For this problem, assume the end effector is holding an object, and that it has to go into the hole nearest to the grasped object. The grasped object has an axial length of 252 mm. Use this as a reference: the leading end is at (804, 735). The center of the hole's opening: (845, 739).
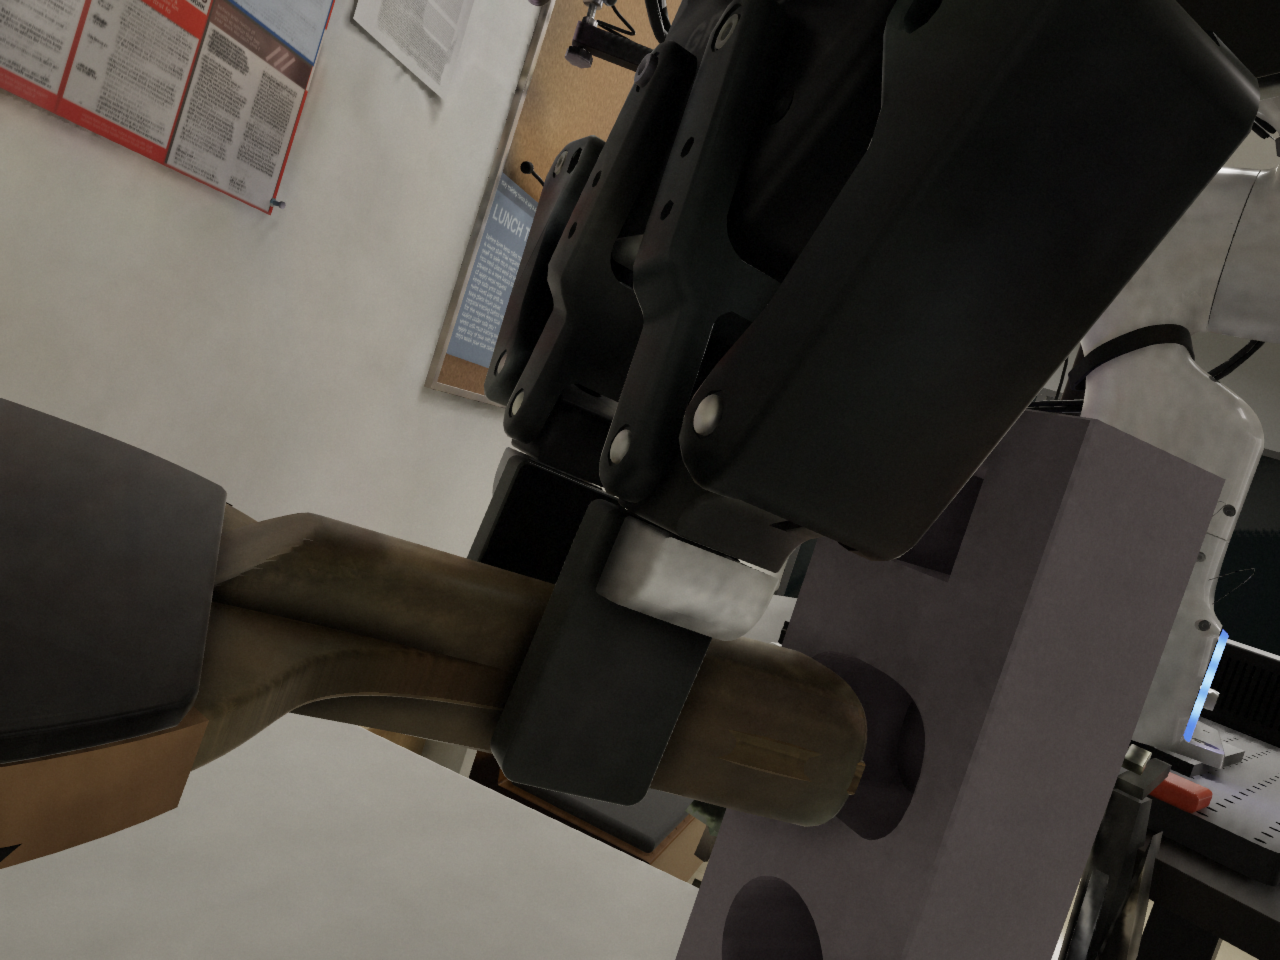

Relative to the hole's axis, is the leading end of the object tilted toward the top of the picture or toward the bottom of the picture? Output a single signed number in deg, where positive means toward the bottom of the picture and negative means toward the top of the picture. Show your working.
Leading end at (804, 735)
50 mm back along its center line: (552, 674)
If it were straight, that would be at (553, 698)
The difference has a component of 23.8 px toward the top of the picture
At about 6.76 px/mm, that's 23.8 / 6.76 = 3.5 mm
Its tail end leans asin(3.5 / 50) = 4° that way, so its leading end points toward the bottom of the picture
Answer: +4

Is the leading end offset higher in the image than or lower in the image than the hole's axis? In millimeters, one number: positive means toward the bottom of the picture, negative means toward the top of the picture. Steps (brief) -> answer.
Leading end at (804, 735), hole at (845, 739)
Gap along the axis ≈ 8.1 mm
Pushed straight in, it lands at (838, 740)
Its miss has a component of 1.6 px toward the bottom of the picture
Scale that way ≈ 5.71 px/mm
Offset = 1.6 / 5.71 = 0.3 mm
Answer: +0.3

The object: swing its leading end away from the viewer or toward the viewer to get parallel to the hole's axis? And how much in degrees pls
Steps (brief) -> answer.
If it were straight, the object would be seen about 48° from end-on
It's seen about 51° from end-on
Its tail end leans 51 - 48 = 3° away from the viewer, so its leading end points toward the viewer
Answer: 3° away

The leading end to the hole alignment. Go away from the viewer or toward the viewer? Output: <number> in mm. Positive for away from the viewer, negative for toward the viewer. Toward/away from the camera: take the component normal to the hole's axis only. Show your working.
Leading end at (804, 735), hole at (845, 739)
Gap along the axis ≈ 8.1 mm
Pushed straight in, it lands at (838, 740)
Its miss has a component of 7.3 px away from the viewer
Scale that way ≈ 3.96 px/mm
Offset = 7.3 / 3.96 = 1.8 mm
Answer: -1.8
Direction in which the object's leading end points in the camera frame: [0.85, 0.31, 0.42]
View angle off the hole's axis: 46°
